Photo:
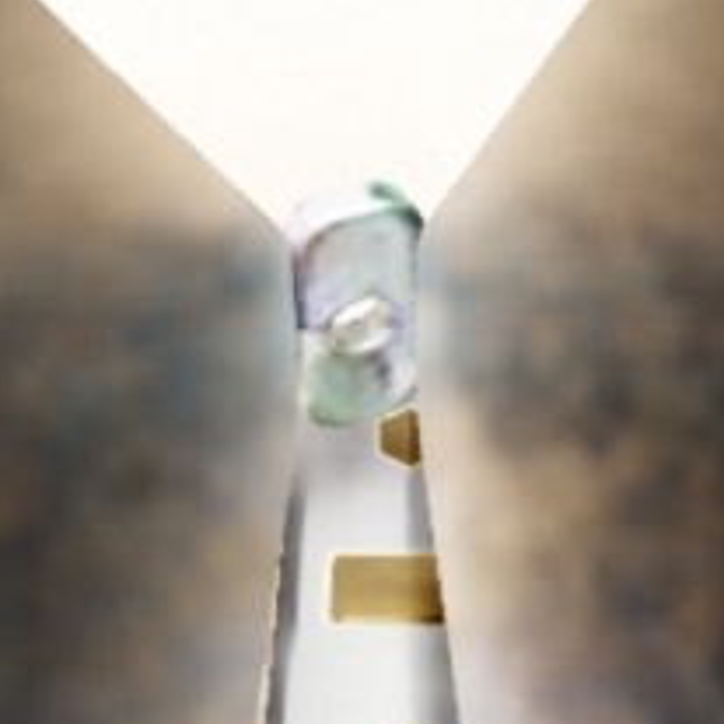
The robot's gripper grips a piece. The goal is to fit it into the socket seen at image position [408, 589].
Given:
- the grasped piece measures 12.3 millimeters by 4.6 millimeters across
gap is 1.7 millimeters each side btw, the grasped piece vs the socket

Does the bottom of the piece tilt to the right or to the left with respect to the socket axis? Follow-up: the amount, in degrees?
1° left

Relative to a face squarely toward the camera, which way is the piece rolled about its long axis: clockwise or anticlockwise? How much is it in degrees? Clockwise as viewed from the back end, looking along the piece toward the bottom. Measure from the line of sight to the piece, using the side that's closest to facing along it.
20° anticlockwise

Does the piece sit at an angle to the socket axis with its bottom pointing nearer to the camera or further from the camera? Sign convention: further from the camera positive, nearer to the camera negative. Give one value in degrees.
-8

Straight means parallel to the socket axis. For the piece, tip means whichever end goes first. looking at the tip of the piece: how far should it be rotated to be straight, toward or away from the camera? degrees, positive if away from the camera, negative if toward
+8°

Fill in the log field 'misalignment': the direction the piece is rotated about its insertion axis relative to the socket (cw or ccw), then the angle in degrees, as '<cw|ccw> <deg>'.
ccw 24

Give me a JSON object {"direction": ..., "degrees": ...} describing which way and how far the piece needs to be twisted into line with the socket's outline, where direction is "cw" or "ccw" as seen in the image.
{"direction": "cw", "degrees": 24}

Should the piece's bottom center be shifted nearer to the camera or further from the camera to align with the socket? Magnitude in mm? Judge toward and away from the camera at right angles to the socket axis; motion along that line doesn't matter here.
15.2 mm nearer

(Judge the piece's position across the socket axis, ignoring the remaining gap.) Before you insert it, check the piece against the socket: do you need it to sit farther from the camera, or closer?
Closer
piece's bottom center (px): (358, 409)
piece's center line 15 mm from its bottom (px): (354, 293)
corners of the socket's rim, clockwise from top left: (332, 554), (486, 553), (489, 623), (328, 623)
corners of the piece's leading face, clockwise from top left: (302, 408), (397, 381), (415, 409), (317, 438)
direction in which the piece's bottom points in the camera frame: [0.02, 0.86, 0.51]
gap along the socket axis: 11.0 mm
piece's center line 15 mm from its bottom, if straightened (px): (351, 309)
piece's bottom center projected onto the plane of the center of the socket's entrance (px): (362, 468)
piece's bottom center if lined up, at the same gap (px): (408, 536)
